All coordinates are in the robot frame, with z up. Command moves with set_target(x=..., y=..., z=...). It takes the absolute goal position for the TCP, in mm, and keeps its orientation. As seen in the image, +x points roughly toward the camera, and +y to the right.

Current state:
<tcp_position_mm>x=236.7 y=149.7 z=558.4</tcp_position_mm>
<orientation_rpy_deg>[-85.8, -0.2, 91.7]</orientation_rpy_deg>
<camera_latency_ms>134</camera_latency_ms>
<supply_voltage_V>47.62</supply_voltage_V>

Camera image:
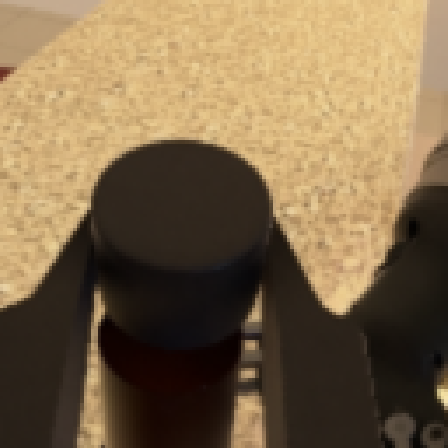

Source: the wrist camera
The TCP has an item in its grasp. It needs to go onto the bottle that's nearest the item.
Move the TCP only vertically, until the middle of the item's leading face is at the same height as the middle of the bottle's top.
set_target(x=236.7, y=149.7, z=552.9)
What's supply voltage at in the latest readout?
47.62 V
